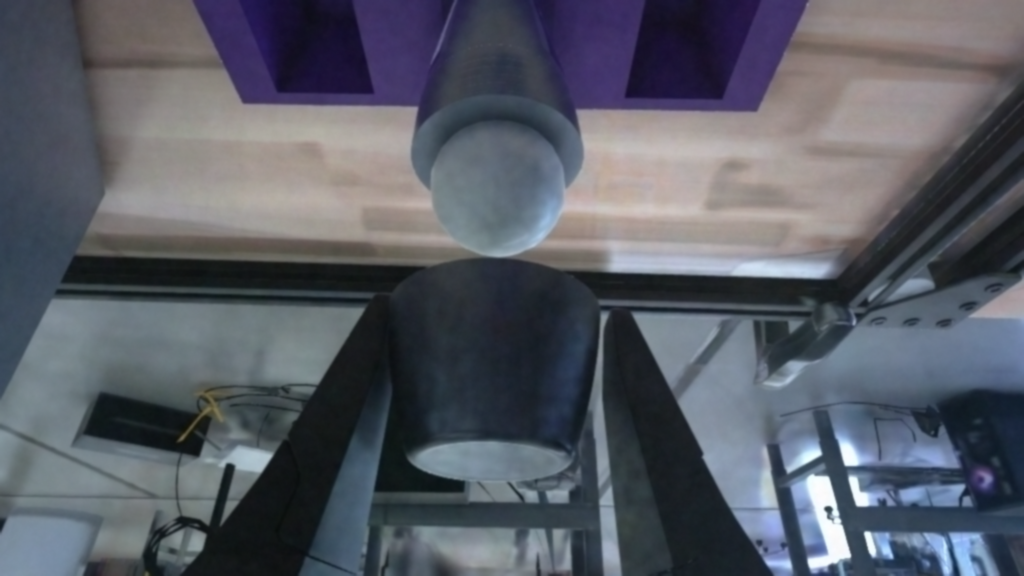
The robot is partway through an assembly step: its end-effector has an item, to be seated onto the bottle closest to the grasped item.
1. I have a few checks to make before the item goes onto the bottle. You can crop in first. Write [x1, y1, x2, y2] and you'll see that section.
[360, 140, 710, 490]
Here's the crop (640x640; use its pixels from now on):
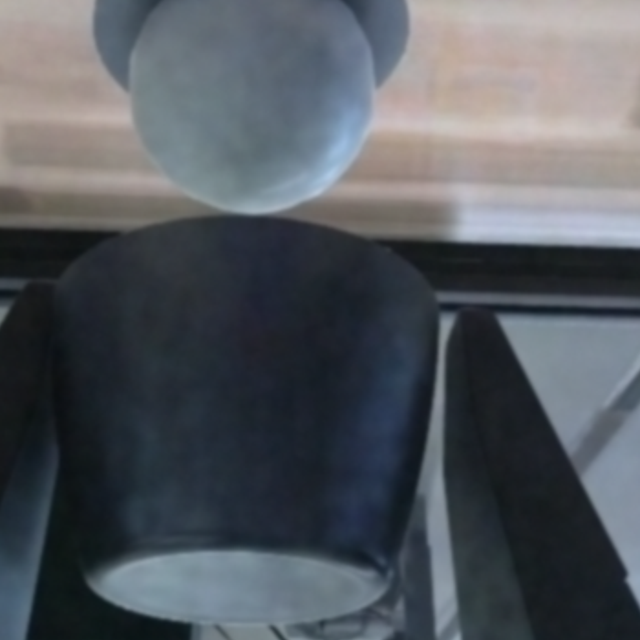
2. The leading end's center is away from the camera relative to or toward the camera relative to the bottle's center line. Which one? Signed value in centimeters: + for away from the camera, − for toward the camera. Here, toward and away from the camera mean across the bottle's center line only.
-0.16
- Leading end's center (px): (246,322)
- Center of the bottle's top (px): (249,188)
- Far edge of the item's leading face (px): (243,402)
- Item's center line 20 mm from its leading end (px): (239,486)
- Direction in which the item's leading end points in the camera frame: [0.02, -0.85, 0.52]
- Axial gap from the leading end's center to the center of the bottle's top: 2.06 cm
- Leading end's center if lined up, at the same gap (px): (244,328)
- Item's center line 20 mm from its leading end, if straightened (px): (240,485)
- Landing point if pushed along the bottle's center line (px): (251,181)
